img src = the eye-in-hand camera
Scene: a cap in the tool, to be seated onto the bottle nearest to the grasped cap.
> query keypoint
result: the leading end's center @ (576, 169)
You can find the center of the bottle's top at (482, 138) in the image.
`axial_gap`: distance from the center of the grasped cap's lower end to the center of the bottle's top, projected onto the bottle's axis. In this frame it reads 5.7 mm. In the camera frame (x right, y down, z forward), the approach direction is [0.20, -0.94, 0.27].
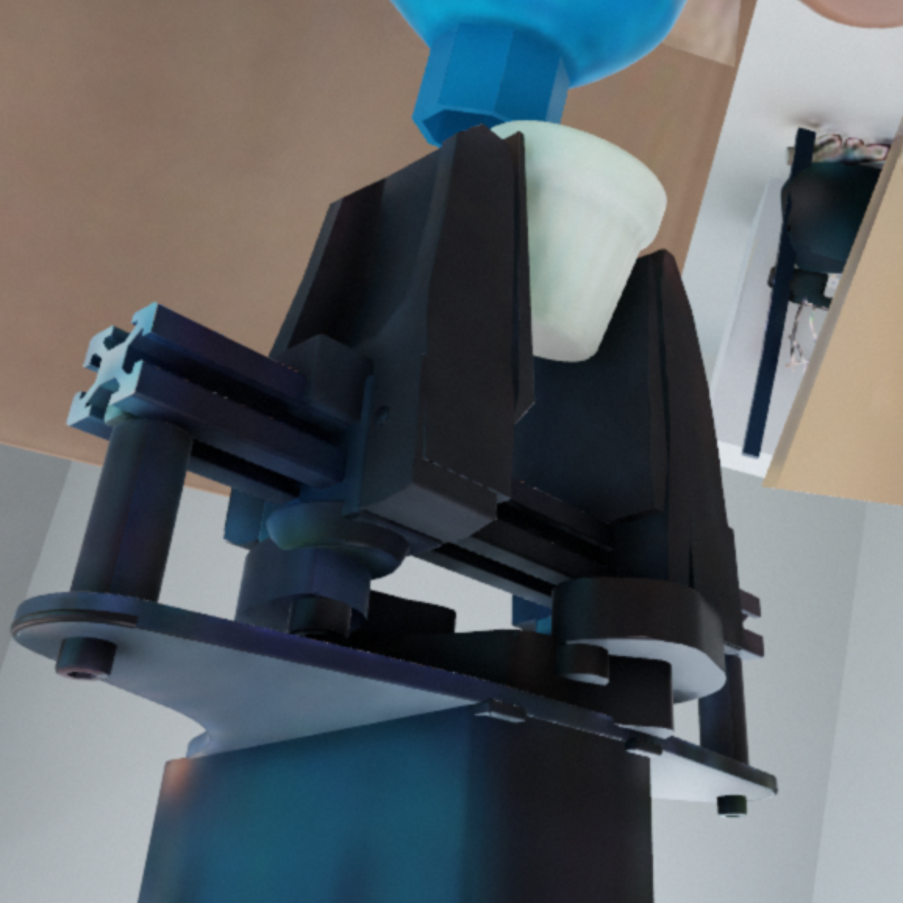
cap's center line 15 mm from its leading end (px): (539, 270)
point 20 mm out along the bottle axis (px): (449, 269)
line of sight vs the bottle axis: 68°
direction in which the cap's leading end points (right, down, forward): [0.31, -0.90, 0.30]
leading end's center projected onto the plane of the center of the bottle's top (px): (584, 131)
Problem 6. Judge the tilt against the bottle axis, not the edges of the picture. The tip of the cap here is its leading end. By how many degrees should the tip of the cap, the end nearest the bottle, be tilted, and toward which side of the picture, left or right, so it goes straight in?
6° to the left
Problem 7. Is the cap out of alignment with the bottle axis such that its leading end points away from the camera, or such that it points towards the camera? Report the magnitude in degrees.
away, 1°
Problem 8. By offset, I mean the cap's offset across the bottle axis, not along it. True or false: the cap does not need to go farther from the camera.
False
